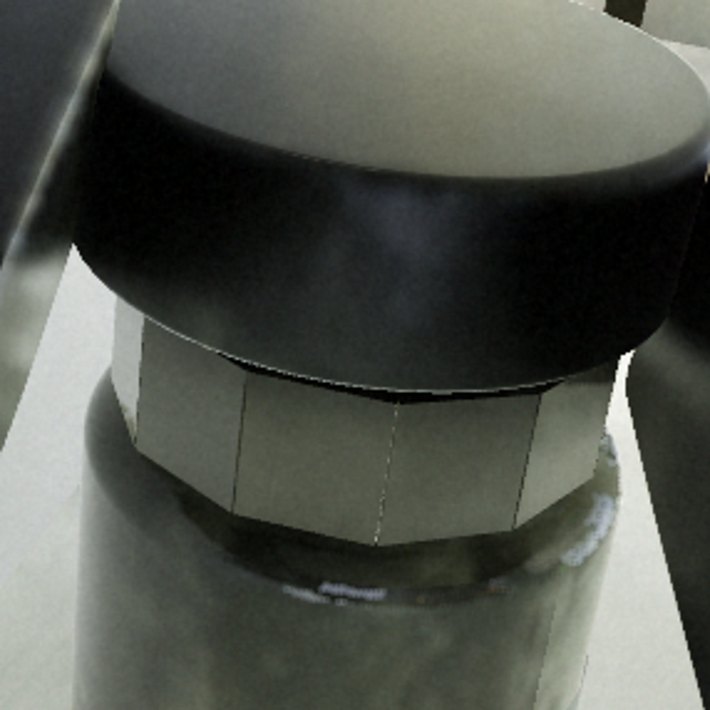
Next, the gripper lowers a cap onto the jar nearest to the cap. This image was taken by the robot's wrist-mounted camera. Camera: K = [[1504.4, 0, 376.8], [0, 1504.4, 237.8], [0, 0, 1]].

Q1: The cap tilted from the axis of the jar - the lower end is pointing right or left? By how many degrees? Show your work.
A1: Lower end at [373, 233]
10 mm back along its center line: [389, 105]
If it were straight, that would be at [391, 105]
The difference has a component of 1.4 px left
At about 14.3 px/mm, that's 1.4 / 14.3 = 0.1 mm
Its back end leans asin(0.1 / 10) = 1° that way, so its lower end points right
Final answer: right, 1 degree

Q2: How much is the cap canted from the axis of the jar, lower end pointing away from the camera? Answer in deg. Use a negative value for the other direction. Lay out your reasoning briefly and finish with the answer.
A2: Lower end at [373, 233]
10 mm back along its center line: [389, 105]
If it were straight, that would be at [391, 105]
The difference has a component of 0.8 px toward the camera
At about 5.0 px/mm, that's 0.8 / 5.0 = 0.2 mm
Its back end leans asin(0.2 / 10) = 1° that way, so its lower end points away from the camera
Final answer: 1

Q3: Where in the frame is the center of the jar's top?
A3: [378, 265]

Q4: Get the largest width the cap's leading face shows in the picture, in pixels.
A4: 614 px

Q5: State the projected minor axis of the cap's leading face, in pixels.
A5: 272 px

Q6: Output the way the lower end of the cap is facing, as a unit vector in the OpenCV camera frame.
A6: [-0.12, 0.89, 0.44]

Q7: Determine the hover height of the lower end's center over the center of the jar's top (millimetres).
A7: 3.6 mm

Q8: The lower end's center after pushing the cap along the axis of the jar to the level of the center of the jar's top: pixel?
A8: [366, 277]

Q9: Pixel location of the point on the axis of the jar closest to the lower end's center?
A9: [384, 222]

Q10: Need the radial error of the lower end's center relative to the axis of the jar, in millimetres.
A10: 2.2 mm
